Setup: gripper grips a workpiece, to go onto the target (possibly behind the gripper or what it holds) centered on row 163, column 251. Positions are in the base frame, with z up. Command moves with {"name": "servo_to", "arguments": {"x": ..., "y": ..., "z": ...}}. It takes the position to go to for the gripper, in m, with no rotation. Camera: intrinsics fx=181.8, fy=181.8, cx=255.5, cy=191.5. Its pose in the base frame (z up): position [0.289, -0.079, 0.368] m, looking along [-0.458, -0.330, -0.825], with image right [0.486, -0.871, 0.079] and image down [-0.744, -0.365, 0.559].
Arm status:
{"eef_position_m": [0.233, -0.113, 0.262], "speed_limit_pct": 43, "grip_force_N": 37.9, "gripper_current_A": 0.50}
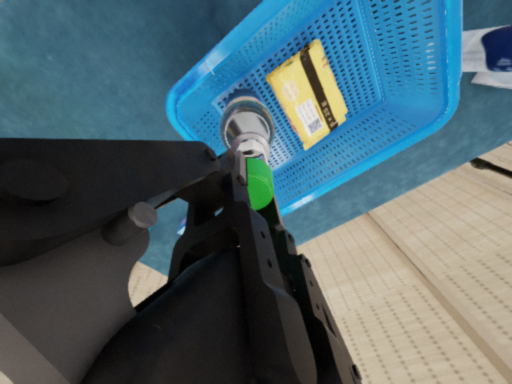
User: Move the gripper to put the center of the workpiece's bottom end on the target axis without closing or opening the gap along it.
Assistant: {"name": "servo_to", "arguments": {"x": 0.238, "y": -0.112, "z": 0.262}}

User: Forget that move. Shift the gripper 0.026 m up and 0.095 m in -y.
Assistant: {"name": "servo_to", "arguments": {"x": 0.233, "y": -0.208, "z": 0.288}}

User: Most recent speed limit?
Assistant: 43%
